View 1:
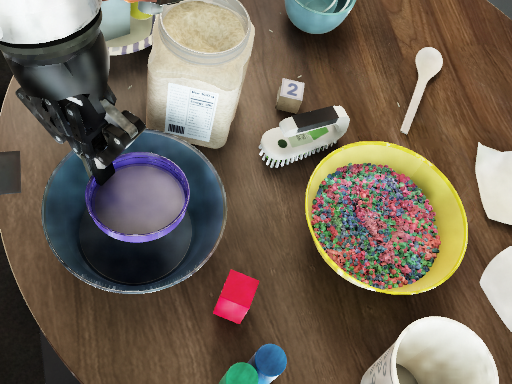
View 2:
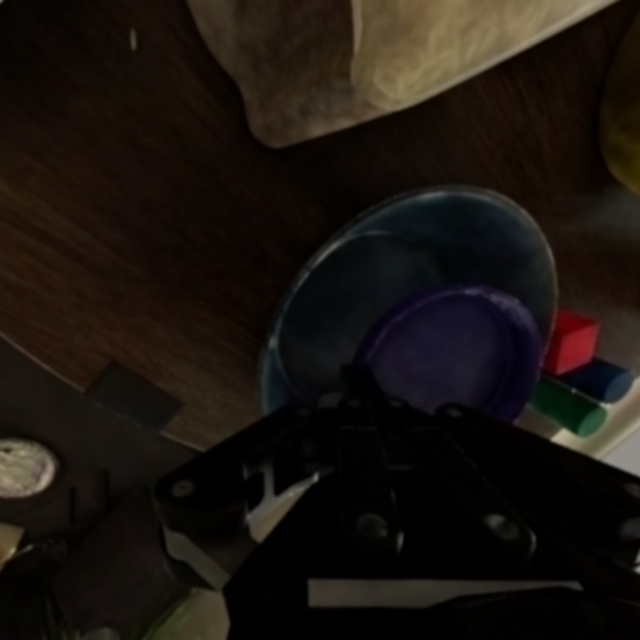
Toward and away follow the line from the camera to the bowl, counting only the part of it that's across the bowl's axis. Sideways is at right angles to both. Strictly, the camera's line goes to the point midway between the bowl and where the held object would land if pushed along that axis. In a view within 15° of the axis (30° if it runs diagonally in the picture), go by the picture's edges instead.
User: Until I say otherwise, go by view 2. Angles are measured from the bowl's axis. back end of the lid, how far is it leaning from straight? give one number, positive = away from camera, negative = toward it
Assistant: -8°

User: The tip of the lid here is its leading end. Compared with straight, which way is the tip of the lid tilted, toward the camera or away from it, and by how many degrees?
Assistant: Away from the camera, 8°

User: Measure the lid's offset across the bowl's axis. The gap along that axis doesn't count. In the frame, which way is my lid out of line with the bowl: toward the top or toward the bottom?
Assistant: top

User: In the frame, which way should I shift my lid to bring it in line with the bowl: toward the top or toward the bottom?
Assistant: bottom
